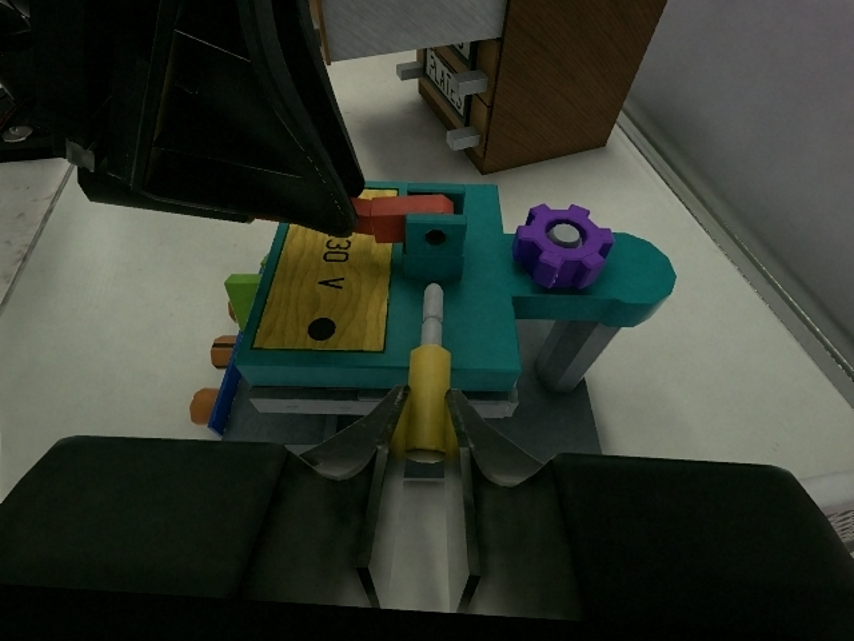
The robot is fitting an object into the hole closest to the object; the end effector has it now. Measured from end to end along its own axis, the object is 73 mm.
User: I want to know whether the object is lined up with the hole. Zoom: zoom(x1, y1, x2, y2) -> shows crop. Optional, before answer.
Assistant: zoom(340, 170, 530, 360)
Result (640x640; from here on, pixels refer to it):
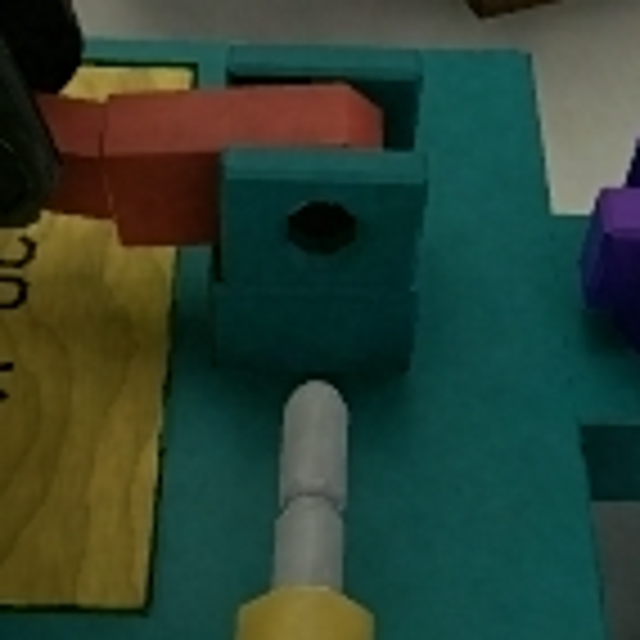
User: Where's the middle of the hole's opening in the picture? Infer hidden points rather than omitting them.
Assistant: [321, 235]
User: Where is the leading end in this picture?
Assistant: [317, 393]
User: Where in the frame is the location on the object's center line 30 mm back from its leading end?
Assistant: [307, 590]
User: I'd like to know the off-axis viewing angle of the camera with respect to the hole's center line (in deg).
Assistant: 44°
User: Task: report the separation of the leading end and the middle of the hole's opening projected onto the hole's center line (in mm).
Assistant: 26.5 mm
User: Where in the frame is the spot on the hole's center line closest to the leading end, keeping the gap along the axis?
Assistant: [318, 382]
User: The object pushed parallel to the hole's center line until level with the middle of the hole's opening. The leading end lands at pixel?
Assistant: [321, 246]
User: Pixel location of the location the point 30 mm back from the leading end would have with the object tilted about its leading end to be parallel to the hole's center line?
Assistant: [312, 593]
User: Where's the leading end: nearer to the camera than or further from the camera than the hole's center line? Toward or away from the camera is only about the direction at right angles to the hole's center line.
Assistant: further
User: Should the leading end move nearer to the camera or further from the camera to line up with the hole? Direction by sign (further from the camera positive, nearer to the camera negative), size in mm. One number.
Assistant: -2.1
